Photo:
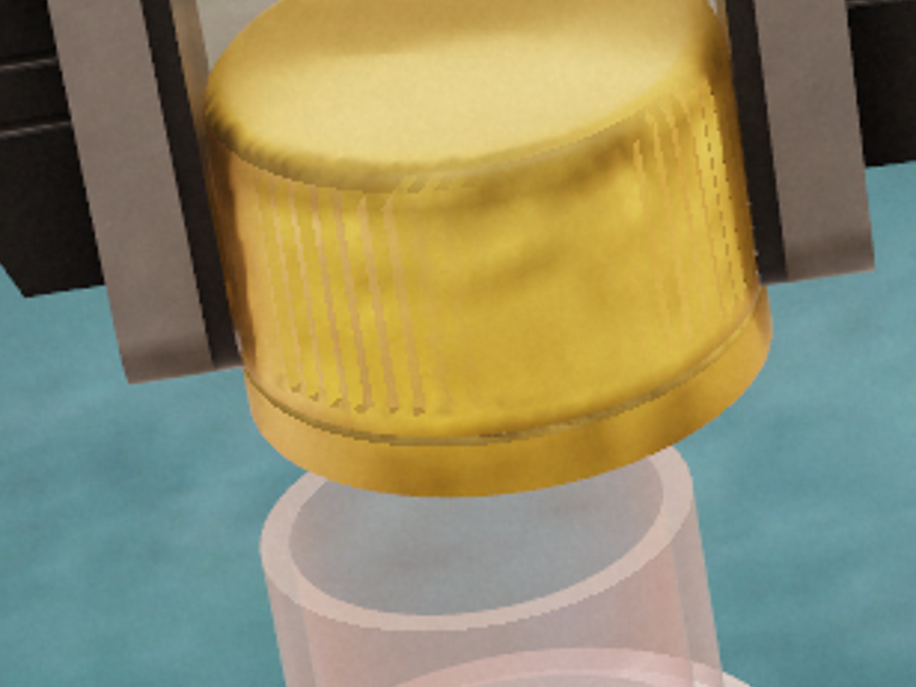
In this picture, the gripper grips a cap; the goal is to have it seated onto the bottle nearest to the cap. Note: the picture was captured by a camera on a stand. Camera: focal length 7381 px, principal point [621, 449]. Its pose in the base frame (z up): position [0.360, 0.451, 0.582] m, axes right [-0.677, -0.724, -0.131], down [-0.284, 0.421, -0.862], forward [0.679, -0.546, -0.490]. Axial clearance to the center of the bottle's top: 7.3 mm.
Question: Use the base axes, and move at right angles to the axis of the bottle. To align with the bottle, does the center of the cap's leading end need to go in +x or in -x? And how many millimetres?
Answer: -x, 1.6 mm
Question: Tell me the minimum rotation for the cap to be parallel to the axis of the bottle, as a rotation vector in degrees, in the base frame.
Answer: [1, 1, 0]
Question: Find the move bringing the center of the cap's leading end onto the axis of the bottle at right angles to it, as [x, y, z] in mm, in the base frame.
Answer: [-1.6, 5.5, 0.0]
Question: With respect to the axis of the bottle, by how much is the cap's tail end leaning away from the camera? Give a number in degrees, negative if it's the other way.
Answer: -1
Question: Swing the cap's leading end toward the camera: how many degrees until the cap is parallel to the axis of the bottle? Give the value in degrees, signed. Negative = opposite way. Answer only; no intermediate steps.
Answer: 1
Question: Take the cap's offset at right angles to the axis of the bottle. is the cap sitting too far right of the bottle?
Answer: yes
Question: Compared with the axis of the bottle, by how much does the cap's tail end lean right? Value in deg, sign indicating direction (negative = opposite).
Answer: 0
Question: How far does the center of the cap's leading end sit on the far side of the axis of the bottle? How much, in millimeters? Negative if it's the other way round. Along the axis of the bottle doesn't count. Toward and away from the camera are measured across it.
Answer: 4.6
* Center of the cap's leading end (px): [509, 357]
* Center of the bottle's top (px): [476, 513]
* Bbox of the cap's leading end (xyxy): [249, 224, 772, 497]
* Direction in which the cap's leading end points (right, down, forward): [0.14, 0.85, 0.51]
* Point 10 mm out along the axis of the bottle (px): [451, 363]
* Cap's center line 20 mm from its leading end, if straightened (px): [460, 49]
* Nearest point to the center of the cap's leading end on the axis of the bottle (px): [458, 404]
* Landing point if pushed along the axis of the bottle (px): [527, 466]
